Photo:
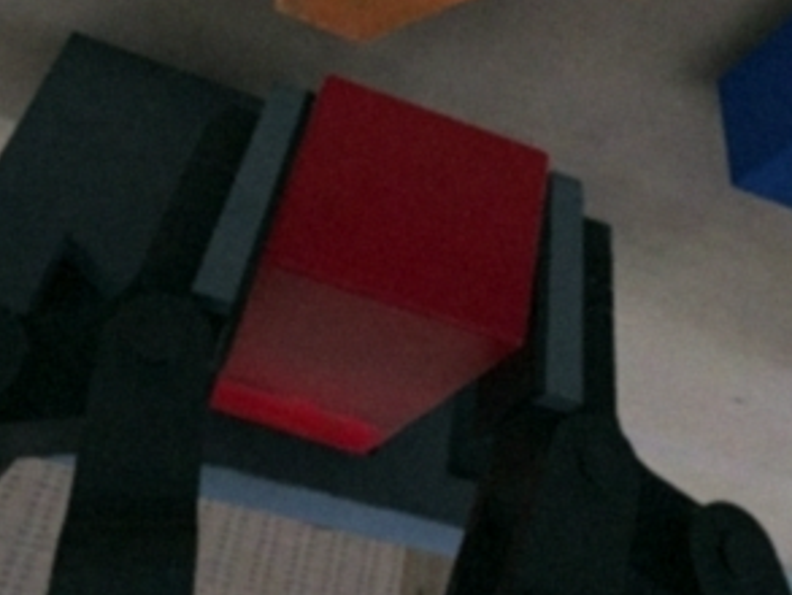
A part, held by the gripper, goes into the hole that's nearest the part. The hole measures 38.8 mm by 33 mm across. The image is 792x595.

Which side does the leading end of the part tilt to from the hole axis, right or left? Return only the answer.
right
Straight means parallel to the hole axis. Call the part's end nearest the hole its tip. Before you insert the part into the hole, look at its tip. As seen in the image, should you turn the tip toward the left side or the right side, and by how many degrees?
The left side, 5.8 degrees
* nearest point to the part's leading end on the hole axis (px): (316, 361)
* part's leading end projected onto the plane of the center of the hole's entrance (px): (304, 367)
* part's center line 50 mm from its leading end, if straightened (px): (380, 289)
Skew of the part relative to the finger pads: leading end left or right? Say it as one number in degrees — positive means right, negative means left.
-0.1
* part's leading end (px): (307, 364)
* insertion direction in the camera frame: [-0.39, 0.54, 0.75]
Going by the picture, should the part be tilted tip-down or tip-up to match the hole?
tip-down
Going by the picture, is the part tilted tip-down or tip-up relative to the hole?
tip-up
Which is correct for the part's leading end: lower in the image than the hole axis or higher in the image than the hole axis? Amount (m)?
lower, 0.0010 m
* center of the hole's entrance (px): (313, 364)
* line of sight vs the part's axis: 16.5°
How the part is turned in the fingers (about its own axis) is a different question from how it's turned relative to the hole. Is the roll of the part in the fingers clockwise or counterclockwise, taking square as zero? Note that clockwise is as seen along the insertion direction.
clockwise
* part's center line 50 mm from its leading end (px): (354, 297)
